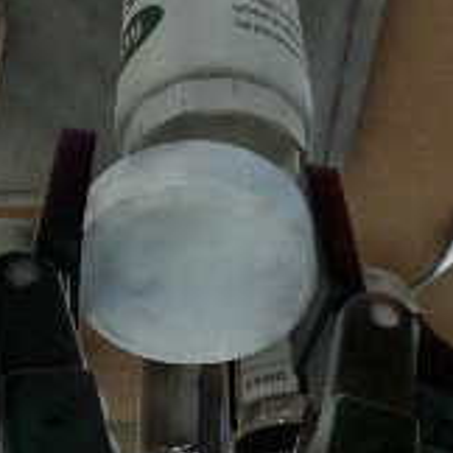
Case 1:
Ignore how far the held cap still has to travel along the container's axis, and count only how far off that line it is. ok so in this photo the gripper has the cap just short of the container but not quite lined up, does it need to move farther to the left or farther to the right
farther to the right
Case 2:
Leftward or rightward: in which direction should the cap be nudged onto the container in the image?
Rightward
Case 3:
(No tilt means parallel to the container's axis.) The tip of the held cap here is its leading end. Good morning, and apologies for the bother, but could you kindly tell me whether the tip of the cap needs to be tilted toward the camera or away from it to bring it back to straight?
Toward
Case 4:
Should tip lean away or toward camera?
toward
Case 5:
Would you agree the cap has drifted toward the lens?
Yes
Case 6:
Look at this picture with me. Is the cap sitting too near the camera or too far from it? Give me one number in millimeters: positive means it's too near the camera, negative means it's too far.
+4.5 mm
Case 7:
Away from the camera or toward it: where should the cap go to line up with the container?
Away from it
